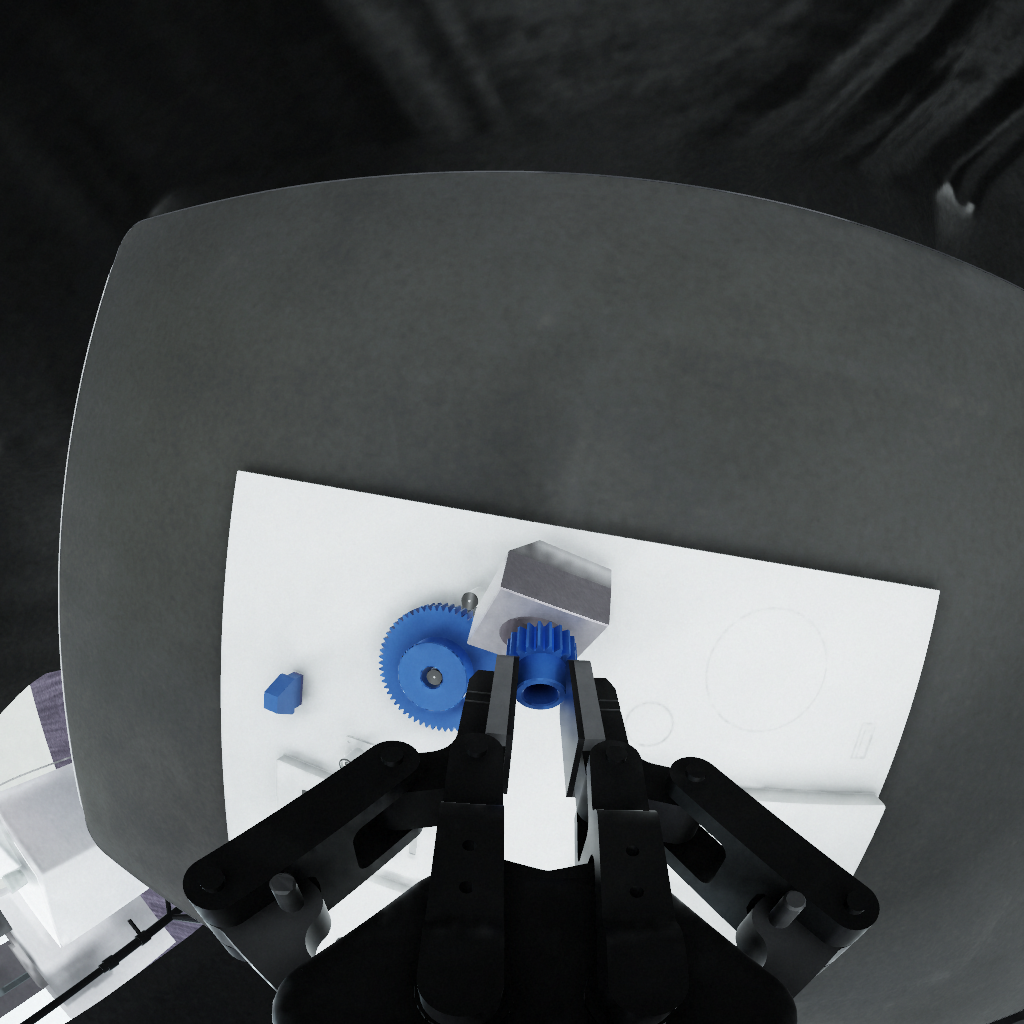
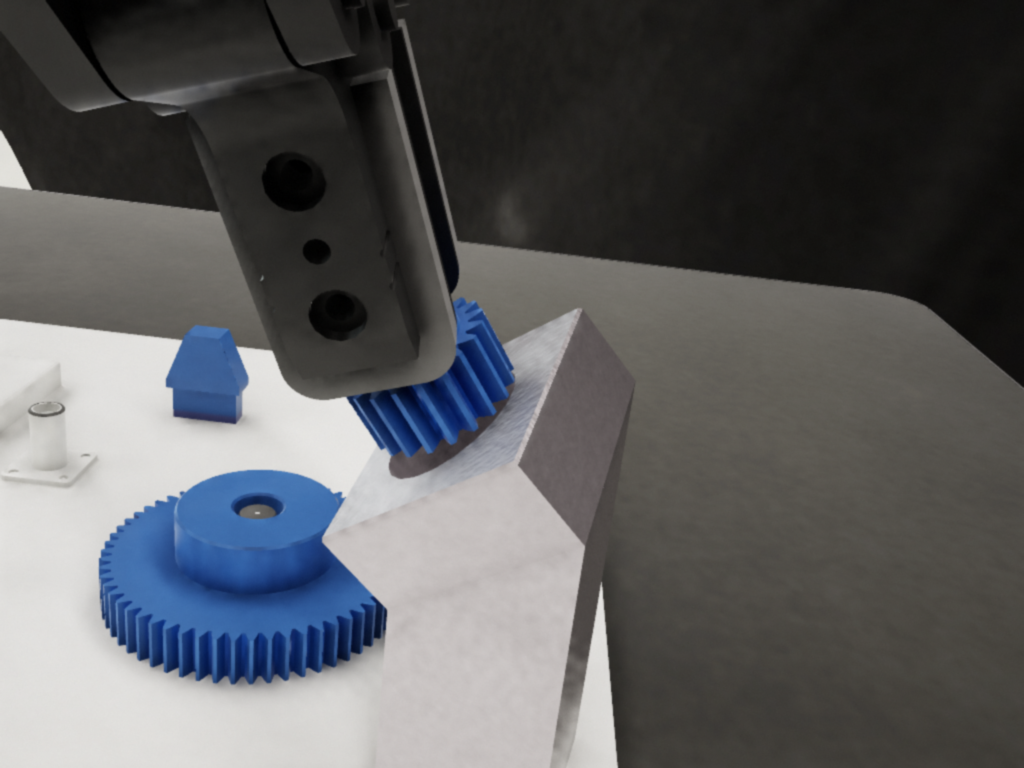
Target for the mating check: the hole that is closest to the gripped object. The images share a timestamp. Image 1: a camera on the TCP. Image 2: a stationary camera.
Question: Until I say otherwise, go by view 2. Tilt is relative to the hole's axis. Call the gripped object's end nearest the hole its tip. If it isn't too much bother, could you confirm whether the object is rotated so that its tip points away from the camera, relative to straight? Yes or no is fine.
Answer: Yes
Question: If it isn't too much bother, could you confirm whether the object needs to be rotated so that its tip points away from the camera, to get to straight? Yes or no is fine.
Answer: No
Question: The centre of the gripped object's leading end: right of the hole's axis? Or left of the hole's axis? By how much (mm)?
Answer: right, 1.0 mm
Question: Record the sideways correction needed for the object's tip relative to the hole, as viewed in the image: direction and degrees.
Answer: Right, 7°
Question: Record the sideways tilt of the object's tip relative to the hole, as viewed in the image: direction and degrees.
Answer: Left, 7°
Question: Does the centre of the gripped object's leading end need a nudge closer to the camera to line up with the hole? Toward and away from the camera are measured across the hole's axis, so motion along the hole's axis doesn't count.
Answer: no
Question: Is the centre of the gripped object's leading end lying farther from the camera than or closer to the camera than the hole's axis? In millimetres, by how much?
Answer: closer, 3.5 mm
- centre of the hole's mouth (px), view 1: (534, 637)
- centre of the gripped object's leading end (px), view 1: (541, 645)
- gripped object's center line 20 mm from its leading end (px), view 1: (540, 694)
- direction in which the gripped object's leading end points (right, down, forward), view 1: [0.05, -0.53, 0.84]
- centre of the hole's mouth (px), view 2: (451, 421)
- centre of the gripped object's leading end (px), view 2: (444, 403)
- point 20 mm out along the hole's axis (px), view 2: (364, 319)
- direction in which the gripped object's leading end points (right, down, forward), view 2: [0.42, 0.76, 0.49]
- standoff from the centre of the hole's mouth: 4.1 mm
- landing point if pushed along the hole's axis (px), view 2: (461, 423)
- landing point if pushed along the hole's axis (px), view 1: (543, 635)
